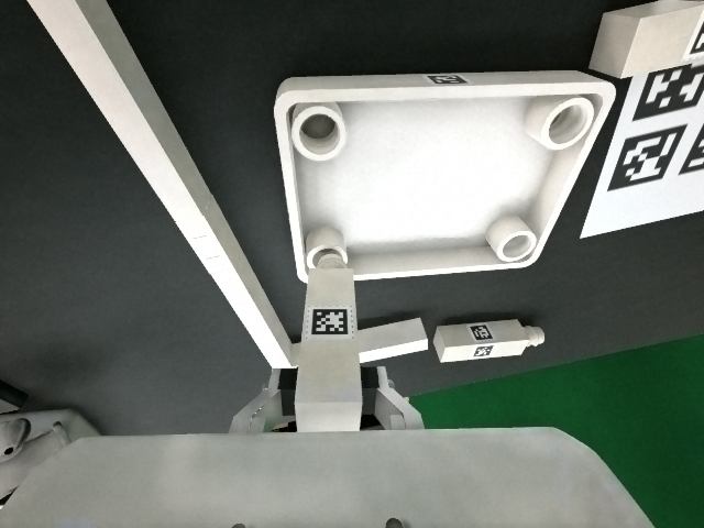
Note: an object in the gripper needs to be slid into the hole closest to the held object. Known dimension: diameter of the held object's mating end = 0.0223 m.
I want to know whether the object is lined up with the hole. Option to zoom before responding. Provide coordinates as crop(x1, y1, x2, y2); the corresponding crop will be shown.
crop(260, 200, 390, 330)
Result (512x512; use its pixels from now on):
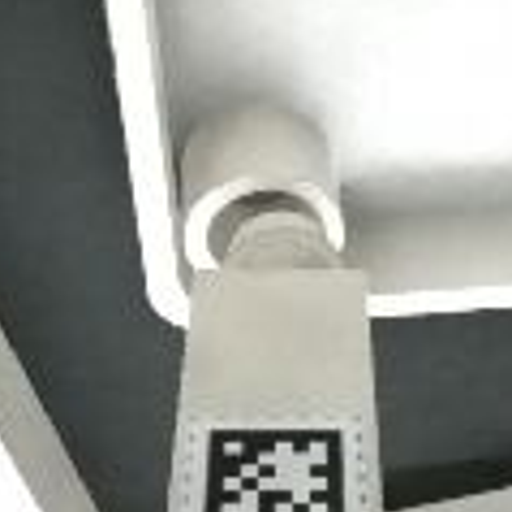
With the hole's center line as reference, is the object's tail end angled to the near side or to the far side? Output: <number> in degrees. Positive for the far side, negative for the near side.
-5
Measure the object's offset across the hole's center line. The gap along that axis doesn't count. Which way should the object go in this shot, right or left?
It should go left.
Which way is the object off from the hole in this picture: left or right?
right
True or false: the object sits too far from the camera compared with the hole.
False
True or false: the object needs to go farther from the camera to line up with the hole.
True
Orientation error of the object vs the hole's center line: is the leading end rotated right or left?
right
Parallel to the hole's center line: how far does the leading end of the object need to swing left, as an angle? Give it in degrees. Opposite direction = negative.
+4
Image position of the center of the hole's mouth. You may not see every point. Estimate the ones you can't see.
(266, 238)
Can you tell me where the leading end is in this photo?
(281, 251)
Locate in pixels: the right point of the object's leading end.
(332, 248)
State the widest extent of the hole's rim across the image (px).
119 px
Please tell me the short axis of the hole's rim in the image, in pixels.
90 px
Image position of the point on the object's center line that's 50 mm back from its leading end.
(277, 428)
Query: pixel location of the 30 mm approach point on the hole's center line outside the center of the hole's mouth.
(275, 342)
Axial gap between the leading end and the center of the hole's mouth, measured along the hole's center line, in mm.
9 mm
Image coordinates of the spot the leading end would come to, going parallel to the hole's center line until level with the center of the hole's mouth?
(278, 223)
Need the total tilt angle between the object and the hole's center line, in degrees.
7 deg
